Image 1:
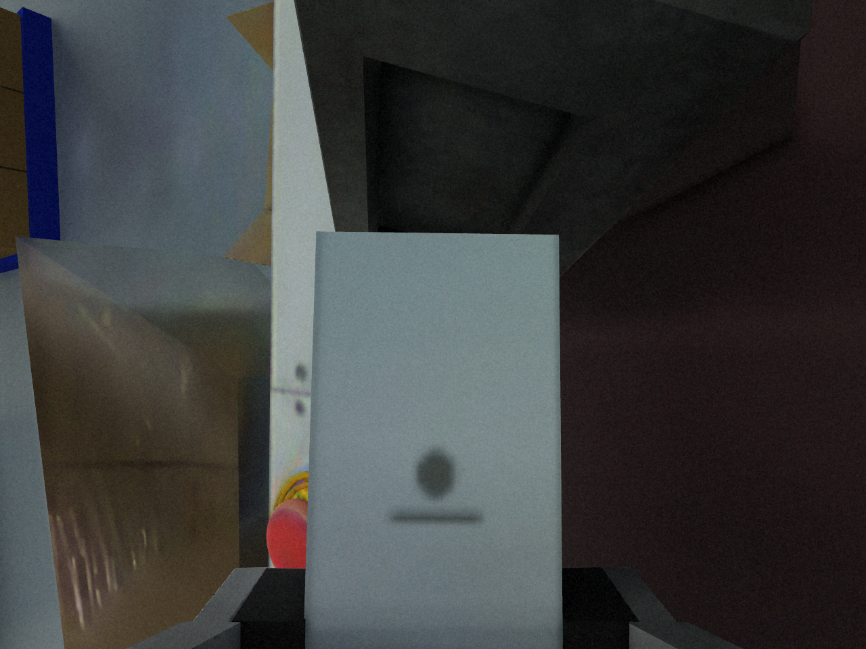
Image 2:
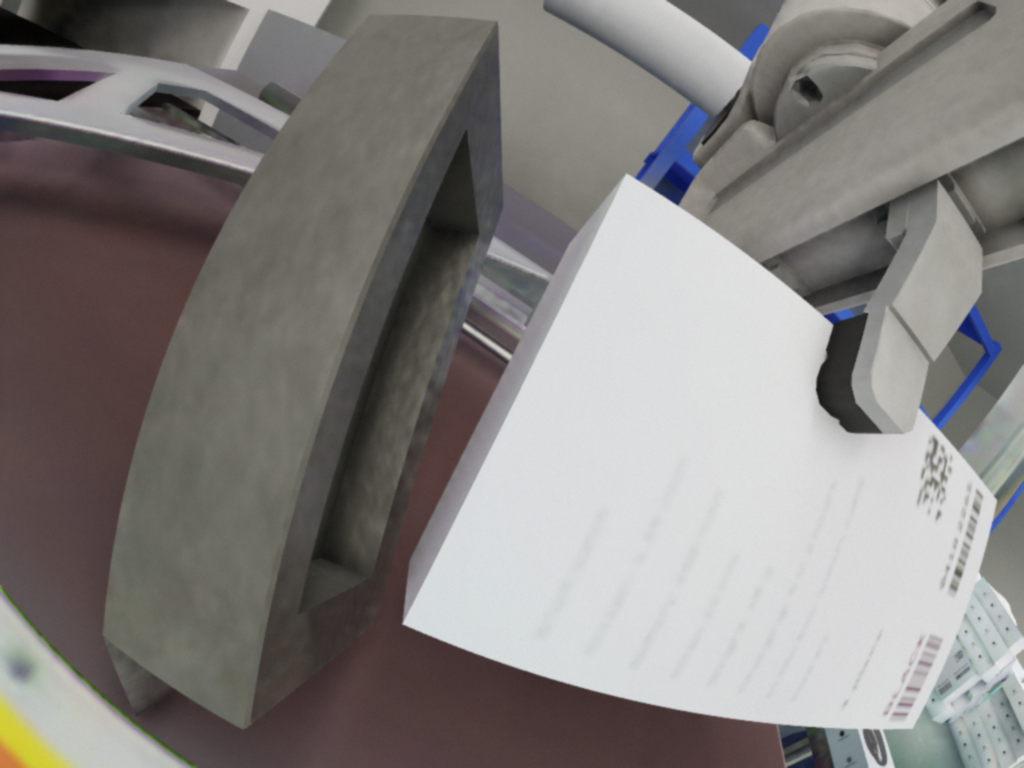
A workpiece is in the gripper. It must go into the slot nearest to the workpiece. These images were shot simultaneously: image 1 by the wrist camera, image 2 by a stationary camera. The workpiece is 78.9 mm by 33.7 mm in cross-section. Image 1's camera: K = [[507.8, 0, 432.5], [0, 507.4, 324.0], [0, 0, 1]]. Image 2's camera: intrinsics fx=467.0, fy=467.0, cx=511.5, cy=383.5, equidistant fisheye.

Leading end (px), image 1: (434, 281)
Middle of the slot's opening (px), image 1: (444, 212)
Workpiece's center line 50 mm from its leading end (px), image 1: (431, 518)
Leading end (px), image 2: (505, 388)
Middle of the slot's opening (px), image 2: (406, 372)
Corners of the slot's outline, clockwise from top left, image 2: (466, 128), (479, 235), (372, 577), (297, 615)
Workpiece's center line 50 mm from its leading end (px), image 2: (719, 499)
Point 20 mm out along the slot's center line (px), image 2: (515, 401)
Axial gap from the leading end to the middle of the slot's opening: 17.6 mm
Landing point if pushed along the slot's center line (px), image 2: (411, 363)
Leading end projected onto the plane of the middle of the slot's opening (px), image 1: (451, 209)

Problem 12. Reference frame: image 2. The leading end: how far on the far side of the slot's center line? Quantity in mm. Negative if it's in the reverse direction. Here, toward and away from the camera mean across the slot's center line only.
1.8

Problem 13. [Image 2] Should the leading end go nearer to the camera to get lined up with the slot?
Yes

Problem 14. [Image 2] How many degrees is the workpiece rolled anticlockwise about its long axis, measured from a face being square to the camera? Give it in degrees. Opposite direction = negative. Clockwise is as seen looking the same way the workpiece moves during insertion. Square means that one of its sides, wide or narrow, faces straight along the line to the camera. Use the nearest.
-9

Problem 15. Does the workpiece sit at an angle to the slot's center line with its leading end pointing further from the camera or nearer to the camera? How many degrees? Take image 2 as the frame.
Nearer, 11 degrees

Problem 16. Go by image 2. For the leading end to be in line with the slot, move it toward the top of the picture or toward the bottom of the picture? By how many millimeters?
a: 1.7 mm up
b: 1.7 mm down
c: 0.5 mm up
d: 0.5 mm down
b

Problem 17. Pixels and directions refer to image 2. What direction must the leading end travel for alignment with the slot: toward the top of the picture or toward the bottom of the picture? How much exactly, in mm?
Down, 1.7 mm

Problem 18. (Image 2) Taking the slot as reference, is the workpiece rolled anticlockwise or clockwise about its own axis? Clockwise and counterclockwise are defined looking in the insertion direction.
Anticlockwise
